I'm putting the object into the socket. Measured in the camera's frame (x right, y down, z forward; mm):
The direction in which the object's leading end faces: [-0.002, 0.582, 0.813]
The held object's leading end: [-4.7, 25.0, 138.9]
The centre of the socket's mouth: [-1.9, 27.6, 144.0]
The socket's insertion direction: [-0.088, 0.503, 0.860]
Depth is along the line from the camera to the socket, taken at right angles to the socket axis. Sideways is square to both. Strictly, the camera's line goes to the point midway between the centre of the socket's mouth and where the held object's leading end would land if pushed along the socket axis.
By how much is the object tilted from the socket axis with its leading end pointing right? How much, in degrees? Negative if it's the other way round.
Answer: 6

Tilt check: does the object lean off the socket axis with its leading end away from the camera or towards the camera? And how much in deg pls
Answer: 4° towards

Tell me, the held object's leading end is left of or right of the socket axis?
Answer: Left

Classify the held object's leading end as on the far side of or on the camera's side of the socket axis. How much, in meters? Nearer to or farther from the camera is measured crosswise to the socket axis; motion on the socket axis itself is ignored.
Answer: 0.0009 m to the camera's side
